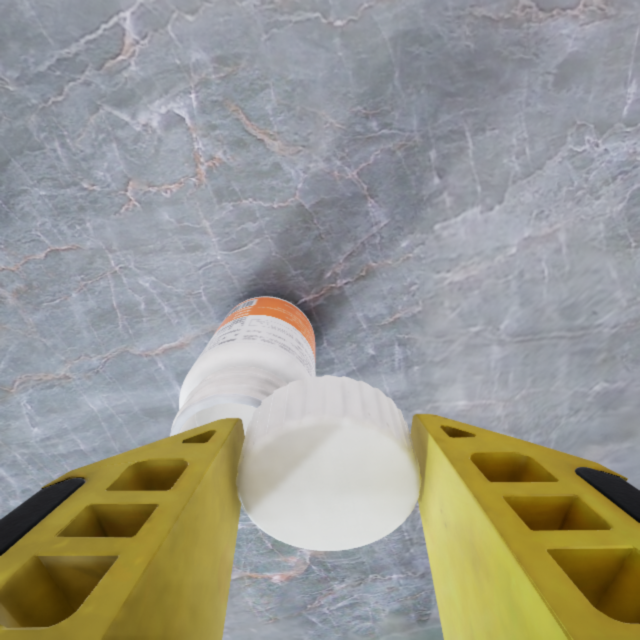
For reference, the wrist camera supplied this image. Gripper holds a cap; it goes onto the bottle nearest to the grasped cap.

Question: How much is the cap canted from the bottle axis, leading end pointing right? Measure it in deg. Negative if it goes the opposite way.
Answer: 0
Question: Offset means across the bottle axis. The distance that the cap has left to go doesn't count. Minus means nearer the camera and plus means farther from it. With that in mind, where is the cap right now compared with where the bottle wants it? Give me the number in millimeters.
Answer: -8.7 mm
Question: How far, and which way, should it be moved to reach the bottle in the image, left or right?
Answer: 23.8 mm left
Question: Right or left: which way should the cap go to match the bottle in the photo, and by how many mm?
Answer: Left, 23.8 mm
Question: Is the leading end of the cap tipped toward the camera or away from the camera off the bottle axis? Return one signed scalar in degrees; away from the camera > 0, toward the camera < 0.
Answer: -4
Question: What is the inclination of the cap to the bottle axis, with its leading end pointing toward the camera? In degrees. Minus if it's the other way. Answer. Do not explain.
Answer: 4
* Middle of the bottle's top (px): (234, 453)
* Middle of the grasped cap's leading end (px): (327, 444)
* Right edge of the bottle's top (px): (301, 460)
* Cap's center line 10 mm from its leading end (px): (328, 474)
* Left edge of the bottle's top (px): (166, 446)
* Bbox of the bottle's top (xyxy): [167, 395, 300, 504]
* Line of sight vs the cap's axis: 42 degrees
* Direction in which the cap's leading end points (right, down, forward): [0.00, -0.41, 0.91]
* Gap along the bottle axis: 0.32 cm
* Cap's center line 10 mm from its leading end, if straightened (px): (328, 472)
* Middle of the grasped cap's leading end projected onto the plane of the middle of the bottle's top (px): (327, 436)
